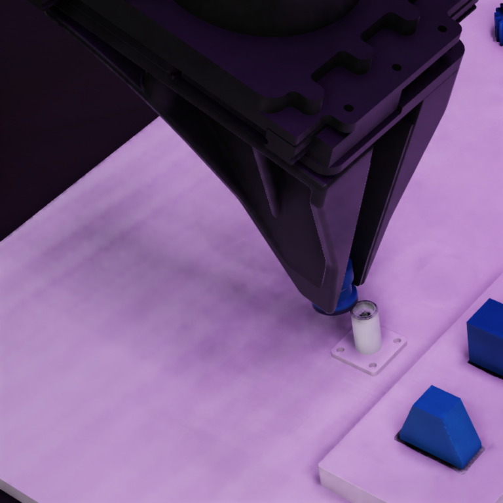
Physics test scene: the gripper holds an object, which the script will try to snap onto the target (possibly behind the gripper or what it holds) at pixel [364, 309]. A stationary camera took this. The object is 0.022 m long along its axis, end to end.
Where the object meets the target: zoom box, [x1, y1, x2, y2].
[280, 230, 410, 360]
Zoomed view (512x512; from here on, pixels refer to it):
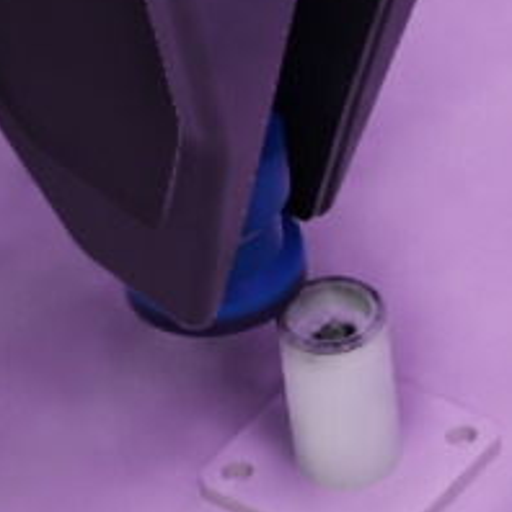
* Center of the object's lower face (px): (215, 279)
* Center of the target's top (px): (330, 311)
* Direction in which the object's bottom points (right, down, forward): [0.14, 0.76, 0.63]
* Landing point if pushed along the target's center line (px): (218, 300)
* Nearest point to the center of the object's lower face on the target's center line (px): (327, 290)
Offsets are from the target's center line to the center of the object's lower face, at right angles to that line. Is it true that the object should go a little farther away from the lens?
No
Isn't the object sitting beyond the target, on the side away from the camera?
Yes
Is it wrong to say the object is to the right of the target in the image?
Yes
